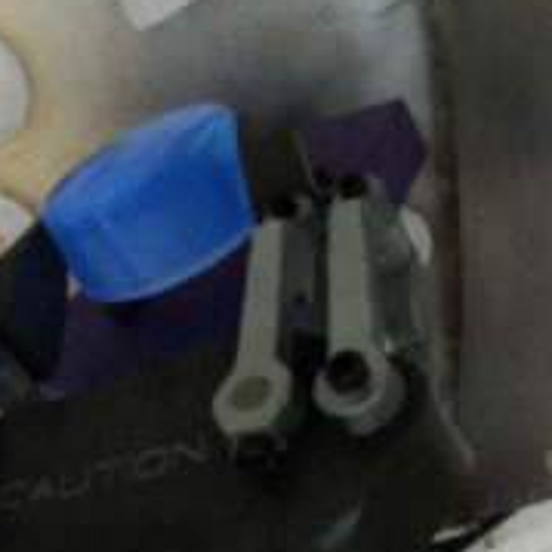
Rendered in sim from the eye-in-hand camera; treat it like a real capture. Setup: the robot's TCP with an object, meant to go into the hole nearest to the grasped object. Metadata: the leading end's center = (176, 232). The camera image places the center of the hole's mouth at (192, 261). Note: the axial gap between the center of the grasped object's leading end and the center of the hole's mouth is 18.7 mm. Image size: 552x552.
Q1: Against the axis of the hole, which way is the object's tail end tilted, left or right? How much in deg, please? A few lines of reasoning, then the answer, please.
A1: Leading end at (176, 232)
20 mm back along its center line: (140, 172)
If it were straight, that would be at (139, 173)
The difference has a component of 1.7 px right
At about 3.9 px/mm, that's 1.7 / 3.9 = 0.4 mm
Its tail end leans asin(0.4 / 20) = 1° that way, so its leading end points left
Answer: 1° right
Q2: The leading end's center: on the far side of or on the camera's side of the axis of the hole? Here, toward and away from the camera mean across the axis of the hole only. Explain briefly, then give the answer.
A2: Leading end at (176, 232), hole at (192, 261)
Gap along the axis ≈ 18.7 mm
Pushed straight in, it lands at (210, 283)
Its miss has a component of 28.8 px towards the camera
Scale that way ≈ 1.51 px/mm
Offset = 28.8 / 1.51 = 19.1 mm
Answer: camera's side
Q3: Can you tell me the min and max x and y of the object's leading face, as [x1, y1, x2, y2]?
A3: [80, 169, 277, 302]
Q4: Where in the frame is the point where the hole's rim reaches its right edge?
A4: (277, 205)
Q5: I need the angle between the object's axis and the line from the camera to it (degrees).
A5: 68
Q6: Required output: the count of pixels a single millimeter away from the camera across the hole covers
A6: 1.4
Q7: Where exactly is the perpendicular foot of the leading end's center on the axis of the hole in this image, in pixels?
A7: (160, 213)
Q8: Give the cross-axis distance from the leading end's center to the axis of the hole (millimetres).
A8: 19.2
